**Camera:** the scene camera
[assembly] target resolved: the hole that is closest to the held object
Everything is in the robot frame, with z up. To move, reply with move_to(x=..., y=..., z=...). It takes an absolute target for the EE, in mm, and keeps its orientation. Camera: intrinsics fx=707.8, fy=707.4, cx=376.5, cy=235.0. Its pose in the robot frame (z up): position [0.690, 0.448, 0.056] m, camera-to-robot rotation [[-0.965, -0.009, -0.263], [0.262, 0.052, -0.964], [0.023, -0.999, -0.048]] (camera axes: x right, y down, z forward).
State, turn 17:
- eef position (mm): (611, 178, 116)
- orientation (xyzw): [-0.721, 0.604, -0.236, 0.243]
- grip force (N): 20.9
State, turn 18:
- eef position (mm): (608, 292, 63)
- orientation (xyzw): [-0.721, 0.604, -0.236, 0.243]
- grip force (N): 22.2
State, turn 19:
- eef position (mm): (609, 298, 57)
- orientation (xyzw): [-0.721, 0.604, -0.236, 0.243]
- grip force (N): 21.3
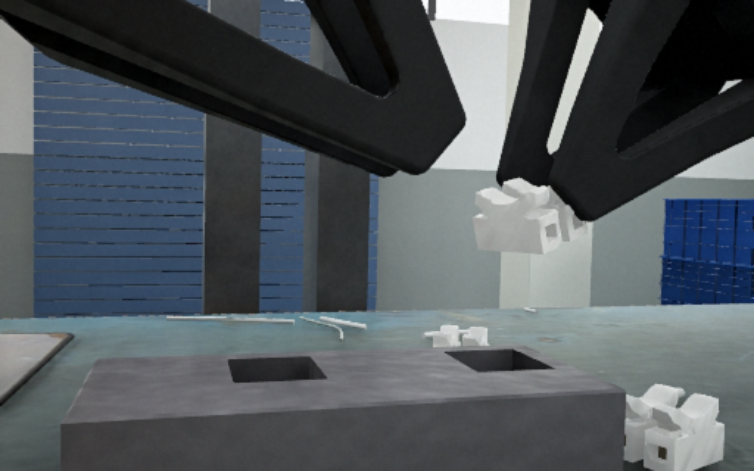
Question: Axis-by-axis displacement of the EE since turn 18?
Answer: (1, 6, -6)

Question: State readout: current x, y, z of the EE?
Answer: (609, 298, 57)

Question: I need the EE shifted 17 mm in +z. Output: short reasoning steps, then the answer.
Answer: Now at (609, 298, 57)
Move by (0, 0, 17)
x: 609 + 0 = 609
y: 298 + 0 = 298
z: 57 + 17 = 74
Final answer: move_to(x=609, y=298, z=74)
